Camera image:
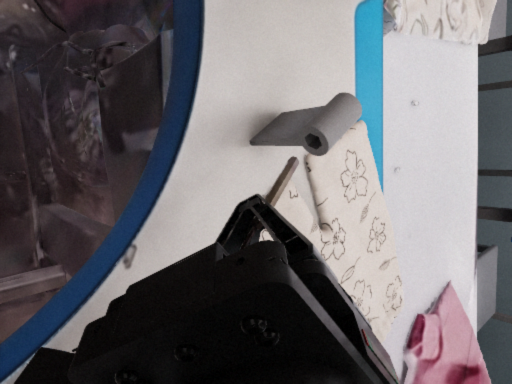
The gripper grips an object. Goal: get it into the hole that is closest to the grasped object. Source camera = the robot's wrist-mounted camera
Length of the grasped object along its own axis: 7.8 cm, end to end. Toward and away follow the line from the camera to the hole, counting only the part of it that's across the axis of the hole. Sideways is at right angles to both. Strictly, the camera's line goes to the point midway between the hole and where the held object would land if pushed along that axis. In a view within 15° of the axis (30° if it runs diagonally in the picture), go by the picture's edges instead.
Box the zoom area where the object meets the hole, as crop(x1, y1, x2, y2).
crop(270, 110, 370, 210)
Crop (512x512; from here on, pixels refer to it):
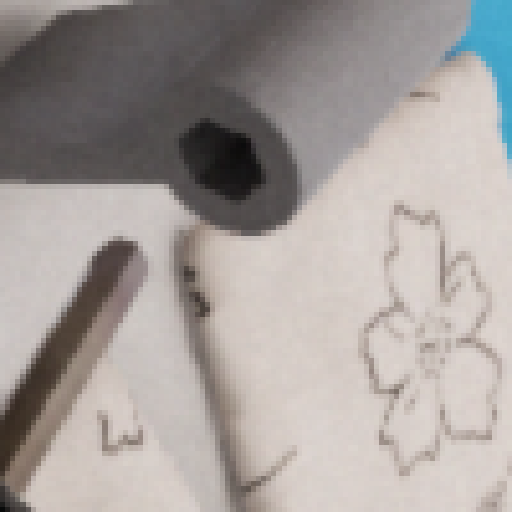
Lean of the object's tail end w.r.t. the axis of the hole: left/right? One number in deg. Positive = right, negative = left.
11
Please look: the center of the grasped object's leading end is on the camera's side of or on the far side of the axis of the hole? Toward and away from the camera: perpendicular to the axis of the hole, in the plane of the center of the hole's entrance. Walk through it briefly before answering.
Leading end at [126, 253], hole at [220, 161]
Gap along the axis ≈ 20.5 mm
Pushed straight in, it lands at [226, 153]
Its miss has a component of 9.6 px towards the camera
Scale that way ≈ 5.78 px/mm
Offset = 9.6 / 5.78 = 1.7 mm
=> Camera's side
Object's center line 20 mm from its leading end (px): [51, 382]
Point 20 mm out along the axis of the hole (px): [124, 258]
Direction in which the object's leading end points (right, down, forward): [0.45, -0.73, 0.52]
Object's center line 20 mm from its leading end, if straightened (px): [19, 361]
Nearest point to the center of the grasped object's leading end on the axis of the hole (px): [121, 261]
